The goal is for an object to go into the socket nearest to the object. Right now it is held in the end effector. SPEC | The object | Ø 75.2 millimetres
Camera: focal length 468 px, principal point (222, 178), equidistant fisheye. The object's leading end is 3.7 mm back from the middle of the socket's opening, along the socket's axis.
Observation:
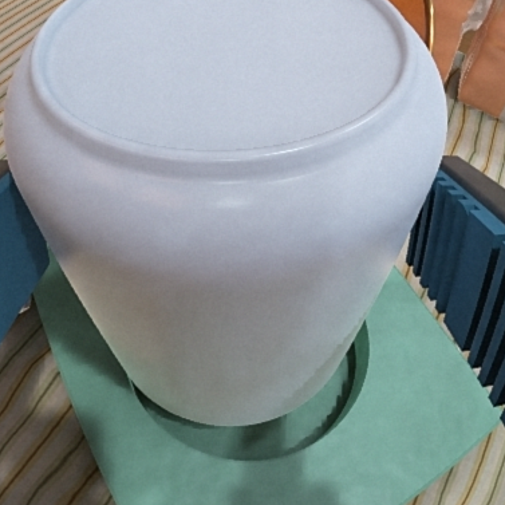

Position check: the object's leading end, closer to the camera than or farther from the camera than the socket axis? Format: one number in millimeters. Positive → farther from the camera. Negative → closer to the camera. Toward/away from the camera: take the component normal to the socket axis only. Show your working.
Leading end at (230, 307), socket at (248, 336)
Gap along the axis ≈ 3.7 mm
Pushed straight in, it lands at (229, 311)
Its miss has a component of 19.8 px farther from the camera
Scale that way ≈ 2.92 px/mm
Offset = 19.8 / 2.92 = 6.8 mm
Answer: 6.8
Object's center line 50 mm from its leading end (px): (227, 210)
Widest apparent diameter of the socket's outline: 248 px
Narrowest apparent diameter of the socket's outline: 227 px
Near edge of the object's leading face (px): (201, 423)
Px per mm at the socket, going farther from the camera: 3.0
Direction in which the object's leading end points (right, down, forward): [0.03, 0.65, 0.76]
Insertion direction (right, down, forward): [-0.05, 0.64, 0.77]
